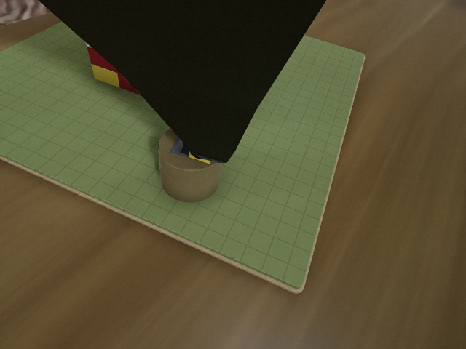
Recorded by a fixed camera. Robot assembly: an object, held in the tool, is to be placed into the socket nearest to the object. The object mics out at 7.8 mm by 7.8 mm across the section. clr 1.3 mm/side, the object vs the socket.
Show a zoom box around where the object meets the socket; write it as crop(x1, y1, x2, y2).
crop(150, 90, 270, 210)
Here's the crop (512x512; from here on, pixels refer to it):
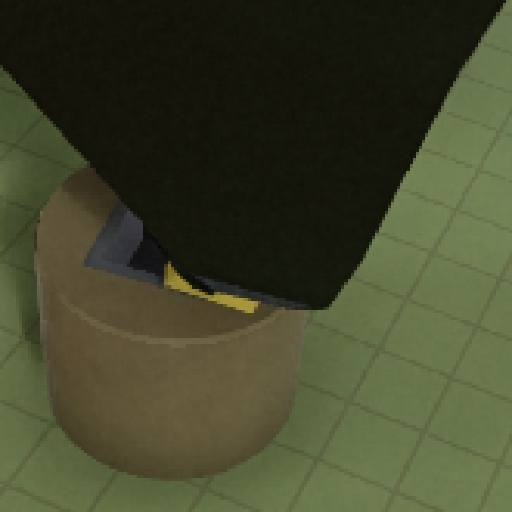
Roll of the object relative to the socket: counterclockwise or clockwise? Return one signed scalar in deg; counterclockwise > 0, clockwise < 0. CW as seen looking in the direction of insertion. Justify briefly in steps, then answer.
Across its leading end, its midline runs from (183, 255) to (268, 283)
Matched to the socket, that would run from (182, 257) to (269, 281)
So it's rolled about 3° clockwise
Answer: -3
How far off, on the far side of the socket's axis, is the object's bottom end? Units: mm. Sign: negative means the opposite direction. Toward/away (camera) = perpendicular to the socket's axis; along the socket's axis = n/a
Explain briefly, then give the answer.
Leading end at (226, 269), socket at (177, 235)
Gap along the axis ≈ 2.2 mm
Pushed straight in, it lands at (224, 287)
Its miss has a component of 48.3 px closer to the camera
Scale that way ≈ 8.14 px/mm
Offset = 48.3 / 8.14 = 5.9 mm
Answer: -5.9
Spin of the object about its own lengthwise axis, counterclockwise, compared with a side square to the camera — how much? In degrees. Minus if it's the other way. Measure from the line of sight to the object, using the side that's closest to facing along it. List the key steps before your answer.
Across its leading end, its midline runs from (183, 255) to (268, 283)
Square to the camera, that would run from (180, 265) to (271, 273)
So it's rolled about 18° clockwise
Answer: -18
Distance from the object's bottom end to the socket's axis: 7.4 mm
